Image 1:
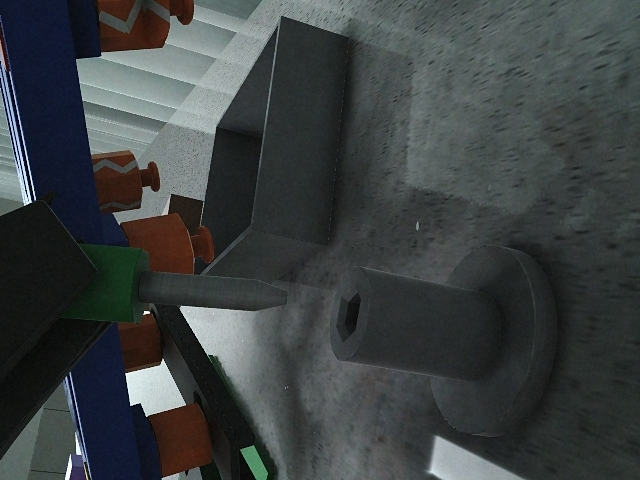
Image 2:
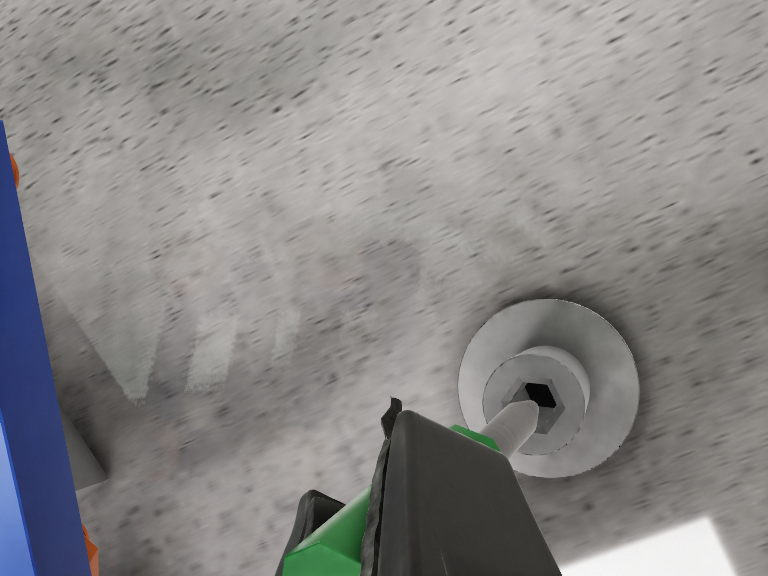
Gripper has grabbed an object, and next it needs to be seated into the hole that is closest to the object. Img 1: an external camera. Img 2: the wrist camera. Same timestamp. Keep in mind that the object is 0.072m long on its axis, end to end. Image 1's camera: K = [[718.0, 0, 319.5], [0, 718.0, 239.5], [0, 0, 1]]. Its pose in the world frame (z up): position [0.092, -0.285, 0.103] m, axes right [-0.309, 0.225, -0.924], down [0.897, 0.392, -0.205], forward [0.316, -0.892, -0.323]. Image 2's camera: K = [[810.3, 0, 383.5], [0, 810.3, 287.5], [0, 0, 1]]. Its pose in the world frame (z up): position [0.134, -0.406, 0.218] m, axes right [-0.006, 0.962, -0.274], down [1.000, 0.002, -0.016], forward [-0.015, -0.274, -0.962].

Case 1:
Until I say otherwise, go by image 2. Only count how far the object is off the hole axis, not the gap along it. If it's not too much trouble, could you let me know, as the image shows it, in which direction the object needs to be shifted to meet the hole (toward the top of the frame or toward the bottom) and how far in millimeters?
Toward the bottom of the frame, 1.5 mm
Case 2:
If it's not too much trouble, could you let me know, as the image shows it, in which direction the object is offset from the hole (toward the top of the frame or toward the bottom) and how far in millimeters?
Toward the top of the frame, 1.5 mm
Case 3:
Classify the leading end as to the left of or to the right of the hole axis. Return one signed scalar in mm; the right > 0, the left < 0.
+1.3
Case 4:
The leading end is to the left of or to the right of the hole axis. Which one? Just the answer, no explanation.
Right
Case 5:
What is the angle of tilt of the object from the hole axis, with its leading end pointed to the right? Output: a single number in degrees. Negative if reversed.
+14
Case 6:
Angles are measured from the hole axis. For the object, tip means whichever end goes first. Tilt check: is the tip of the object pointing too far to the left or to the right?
right
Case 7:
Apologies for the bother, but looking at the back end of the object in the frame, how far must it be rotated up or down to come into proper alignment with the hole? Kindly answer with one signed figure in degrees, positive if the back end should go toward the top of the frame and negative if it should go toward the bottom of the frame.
+13°
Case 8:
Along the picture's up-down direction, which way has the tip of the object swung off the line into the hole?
Upward
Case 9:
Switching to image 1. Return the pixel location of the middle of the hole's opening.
(348, 313)
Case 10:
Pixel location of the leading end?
(287, 297)
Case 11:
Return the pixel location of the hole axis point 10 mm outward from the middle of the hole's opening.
(307, 305)
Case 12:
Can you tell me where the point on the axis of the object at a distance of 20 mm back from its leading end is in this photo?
(196, 290)
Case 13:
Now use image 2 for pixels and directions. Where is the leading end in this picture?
(531, 407)
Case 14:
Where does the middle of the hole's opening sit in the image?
(532, 404)
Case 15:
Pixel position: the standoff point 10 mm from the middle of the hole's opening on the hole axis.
(528, 410)
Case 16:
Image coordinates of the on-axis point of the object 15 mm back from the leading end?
(503, 435)
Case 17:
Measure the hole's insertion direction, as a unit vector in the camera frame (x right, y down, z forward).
[0.27, 0.02, 0.96]
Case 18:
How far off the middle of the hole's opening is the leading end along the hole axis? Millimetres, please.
15.5 mm
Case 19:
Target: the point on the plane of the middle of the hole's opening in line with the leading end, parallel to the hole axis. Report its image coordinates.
(538, 398)
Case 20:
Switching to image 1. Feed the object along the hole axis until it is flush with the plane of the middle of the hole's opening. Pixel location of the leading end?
(351, 310)
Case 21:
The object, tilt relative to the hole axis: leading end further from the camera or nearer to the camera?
Nearer
